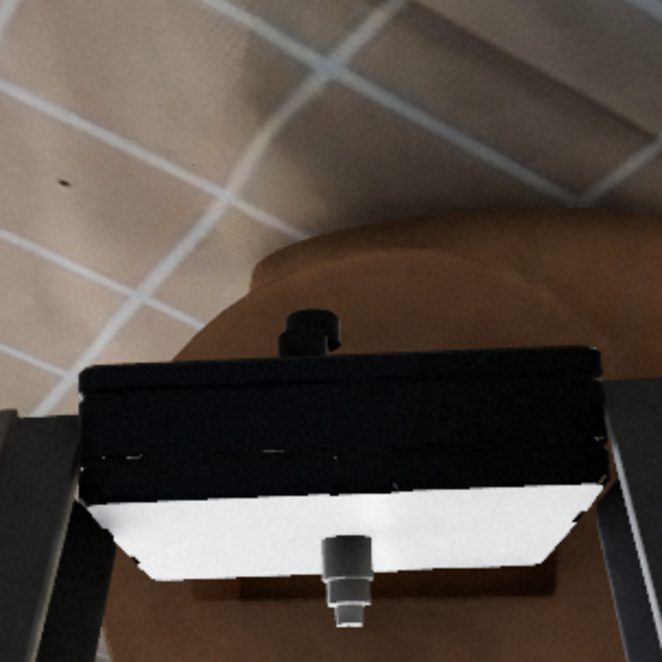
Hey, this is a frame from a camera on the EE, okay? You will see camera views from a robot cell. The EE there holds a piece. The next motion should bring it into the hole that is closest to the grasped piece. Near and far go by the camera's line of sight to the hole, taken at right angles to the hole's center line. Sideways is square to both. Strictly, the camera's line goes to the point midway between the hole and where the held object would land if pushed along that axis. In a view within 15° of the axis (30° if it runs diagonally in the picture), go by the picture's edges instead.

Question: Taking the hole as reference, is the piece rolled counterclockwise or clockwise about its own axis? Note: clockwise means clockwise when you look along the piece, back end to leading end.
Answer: counterclockwise

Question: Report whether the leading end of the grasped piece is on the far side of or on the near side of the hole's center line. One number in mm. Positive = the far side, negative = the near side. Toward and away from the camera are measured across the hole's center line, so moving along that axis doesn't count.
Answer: -2.5

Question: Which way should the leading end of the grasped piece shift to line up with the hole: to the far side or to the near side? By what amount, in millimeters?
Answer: 2.5 mm to the far side
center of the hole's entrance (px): (366, 541)
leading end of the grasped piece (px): (344, 521)

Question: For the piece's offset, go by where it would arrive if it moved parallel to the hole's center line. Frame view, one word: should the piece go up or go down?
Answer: down

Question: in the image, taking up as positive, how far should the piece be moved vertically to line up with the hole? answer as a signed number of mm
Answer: -1.2 mm

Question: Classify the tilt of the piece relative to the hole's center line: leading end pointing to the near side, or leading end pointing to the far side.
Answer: far side

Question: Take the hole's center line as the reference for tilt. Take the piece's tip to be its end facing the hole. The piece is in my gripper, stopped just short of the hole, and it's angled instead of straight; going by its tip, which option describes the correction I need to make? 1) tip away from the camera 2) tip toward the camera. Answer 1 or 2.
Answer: 2
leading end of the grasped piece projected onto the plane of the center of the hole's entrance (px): (383, 540)
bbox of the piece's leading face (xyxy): [150, 461, 542, 581]

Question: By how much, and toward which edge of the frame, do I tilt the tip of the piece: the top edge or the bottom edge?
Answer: 9° toward the top edge

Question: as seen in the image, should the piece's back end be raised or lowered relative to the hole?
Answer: it should be lowered.
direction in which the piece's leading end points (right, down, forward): [0.00, 0.20, 0.98]
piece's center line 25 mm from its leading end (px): (343, 484)
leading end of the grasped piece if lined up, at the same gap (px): (326, 521)
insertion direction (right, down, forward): [0.34, 0.18, 0.92]
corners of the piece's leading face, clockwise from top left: (150, 477), (534, 461), (542, 565), (151, 581)
